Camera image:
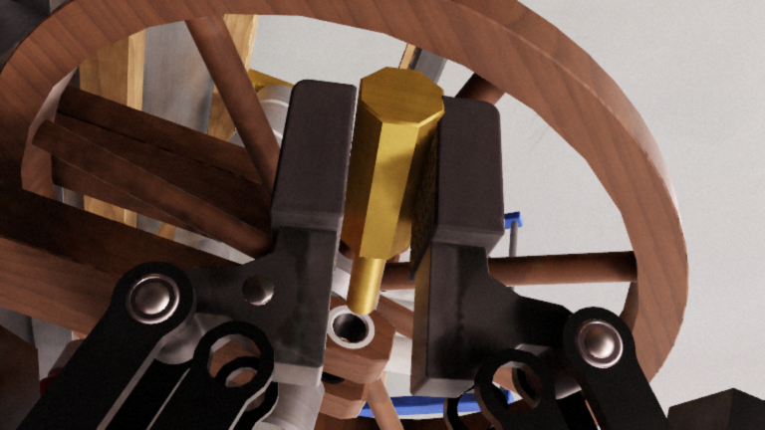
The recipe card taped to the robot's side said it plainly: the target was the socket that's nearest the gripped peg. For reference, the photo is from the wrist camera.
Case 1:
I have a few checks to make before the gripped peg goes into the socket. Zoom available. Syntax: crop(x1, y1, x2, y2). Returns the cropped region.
crop(270, 130, 530, 390)
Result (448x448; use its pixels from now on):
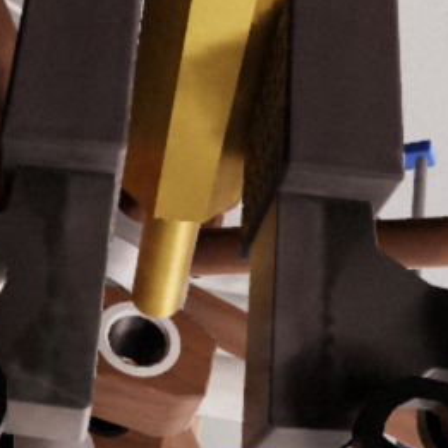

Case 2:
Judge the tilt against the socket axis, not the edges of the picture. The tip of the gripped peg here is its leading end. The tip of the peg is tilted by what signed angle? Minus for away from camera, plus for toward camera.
-6°

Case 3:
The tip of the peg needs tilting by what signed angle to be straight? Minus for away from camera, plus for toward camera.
+6°

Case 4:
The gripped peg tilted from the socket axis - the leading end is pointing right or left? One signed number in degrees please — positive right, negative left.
6

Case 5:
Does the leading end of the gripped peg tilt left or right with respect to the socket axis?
Right

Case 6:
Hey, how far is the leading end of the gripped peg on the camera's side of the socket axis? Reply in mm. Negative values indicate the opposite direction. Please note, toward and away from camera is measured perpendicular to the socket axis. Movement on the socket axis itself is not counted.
0.3

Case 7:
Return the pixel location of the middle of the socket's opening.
(138, 338)

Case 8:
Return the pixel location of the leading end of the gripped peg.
(156, 301)

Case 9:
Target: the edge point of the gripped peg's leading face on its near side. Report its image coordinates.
(148, 321)

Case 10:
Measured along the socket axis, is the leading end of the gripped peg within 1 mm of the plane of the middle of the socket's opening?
No

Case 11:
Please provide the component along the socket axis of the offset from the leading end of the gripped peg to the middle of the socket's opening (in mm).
7.2

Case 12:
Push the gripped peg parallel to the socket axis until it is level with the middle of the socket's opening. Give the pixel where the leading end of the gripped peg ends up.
(139, 342)
